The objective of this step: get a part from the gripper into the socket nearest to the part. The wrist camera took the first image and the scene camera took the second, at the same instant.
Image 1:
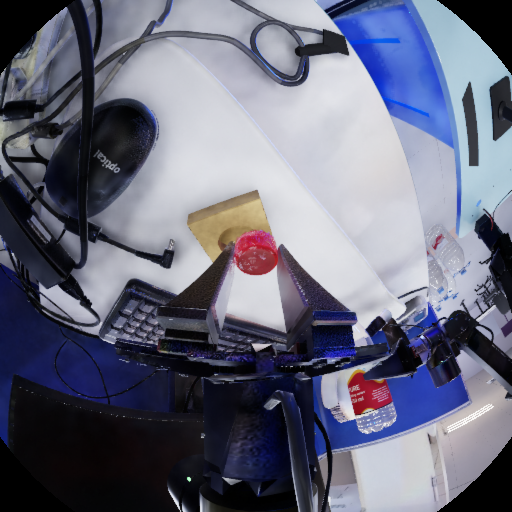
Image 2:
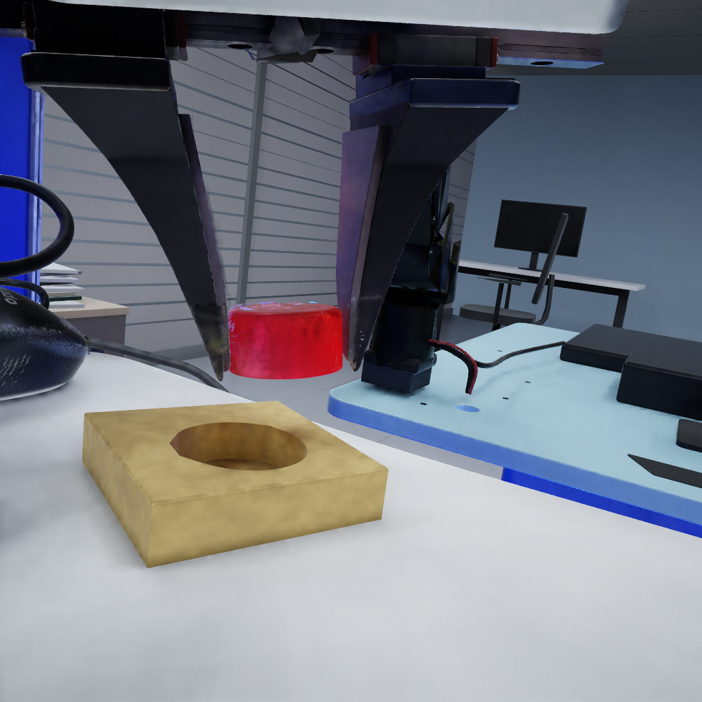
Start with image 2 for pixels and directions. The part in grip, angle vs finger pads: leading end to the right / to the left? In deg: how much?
left, 1°
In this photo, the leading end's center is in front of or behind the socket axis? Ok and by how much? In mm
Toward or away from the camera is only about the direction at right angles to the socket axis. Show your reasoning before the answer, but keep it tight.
Image 2: leading end at (283, 370), socket at (240, 443)
Image 1: leading end at (255, 244), socket at (238, 241)
Let g be the gap along the axis, d the offset away from image 2's camera, and s the offset to the right in image 2
s ≈ 9.6 mm
In image 2 it looks 21.0 mm out along the axis: 0.94 g + 0.34 d - 0.01 s = 21.0
In image 1 it looks 4.0 mm out along the axis: 0.69 g - 0.71 d + 0.17 s = 4.0
Solving: g = 17.5 mm, d = 13.7 mm
So: behind, 13.7 mm
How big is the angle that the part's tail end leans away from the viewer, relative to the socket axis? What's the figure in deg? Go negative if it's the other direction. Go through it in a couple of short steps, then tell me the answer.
Leading end at (283, 370)
10 mm back along its center line: (282, 335)
If it were straight, that would be at (287, 336)
The difference has a component of 0.2 px away from the viewer
At about 0.64 px/mm, that's 0.2 / 0.64 = 0.3 mm
Its tail end leans asin(0.3 / 10) = 2° that way, so its leading end points toward the viewer
So: +2
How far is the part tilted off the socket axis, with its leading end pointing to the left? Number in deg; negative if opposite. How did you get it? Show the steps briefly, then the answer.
Leading end at (283, 370)
10 mm back along its center line: (282, 335)
If it were straight, that would be at (287, 336)
The difference has a component of 4.6 px to the left
At about 3.6 px/mm, that's 4.6 / 3.6 = 1.3 mm
Its tail end leans asin(1.3 / 10) = 7° that way, so its leading end points to the right
So: -7
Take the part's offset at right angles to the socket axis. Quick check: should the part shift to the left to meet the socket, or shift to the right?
It should shift to the left.
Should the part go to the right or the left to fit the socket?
It should go to the left.
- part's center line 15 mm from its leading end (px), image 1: (255, 258)
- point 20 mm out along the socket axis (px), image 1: (240, 258)
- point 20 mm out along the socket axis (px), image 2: (247, 370)
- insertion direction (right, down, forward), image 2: [-0.12, 0.97, 0.19]
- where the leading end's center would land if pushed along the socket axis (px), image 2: (277, 429)
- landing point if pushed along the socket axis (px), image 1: (252, 230)
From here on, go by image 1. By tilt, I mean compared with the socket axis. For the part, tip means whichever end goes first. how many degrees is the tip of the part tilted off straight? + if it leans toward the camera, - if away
-4°
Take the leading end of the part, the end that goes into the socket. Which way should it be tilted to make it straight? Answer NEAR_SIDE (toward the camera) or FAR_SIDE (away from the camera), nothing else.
NEAR_SIDE
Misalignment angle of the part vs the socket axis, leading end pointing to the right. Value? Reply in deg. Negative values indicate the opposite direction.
+6
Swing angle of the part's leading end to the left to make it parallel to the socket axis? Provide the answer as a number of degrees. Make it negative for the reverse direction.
+6
